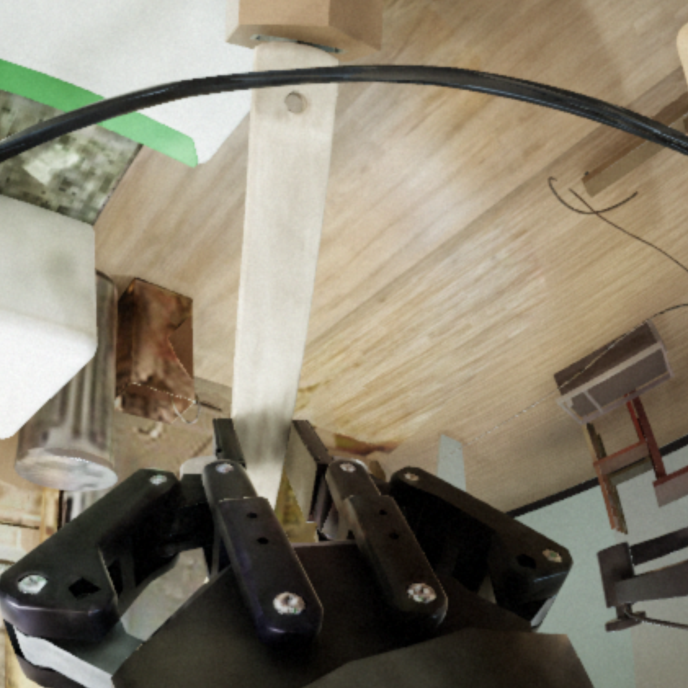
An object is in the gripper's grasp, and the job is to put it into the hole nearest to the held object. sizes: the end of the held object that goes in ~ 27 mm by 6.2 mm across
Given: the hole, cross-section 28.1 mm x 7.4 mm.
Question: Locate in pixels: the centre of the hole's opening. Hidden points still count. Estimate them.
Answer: [300, 43]

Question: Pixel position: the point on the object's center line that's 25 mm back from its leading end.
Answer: [294, 115]

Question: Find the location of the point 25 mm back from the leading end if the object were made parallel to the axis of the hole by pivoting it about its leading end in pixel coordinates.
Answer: [293, 116]

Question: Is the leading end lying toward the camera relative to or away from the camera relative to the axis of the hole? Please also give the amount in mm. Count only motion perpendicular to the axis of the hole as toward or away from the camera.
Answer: Can't tell exactly from this view: somewhere between 10.0 mm toward and 0.0 mm. A closer look or another angle would help.

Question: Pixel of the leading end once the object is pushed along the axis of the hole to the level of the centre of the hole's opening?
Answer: [298, 39]

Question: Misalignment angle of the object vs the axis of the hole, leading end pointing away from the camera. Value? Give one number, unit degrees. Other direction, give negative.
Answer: 5.8

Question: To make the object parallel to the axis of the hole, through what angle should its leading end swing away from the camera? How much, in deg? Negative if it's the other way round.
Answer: -5.8

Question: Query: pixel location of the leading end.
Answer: [298, 45]
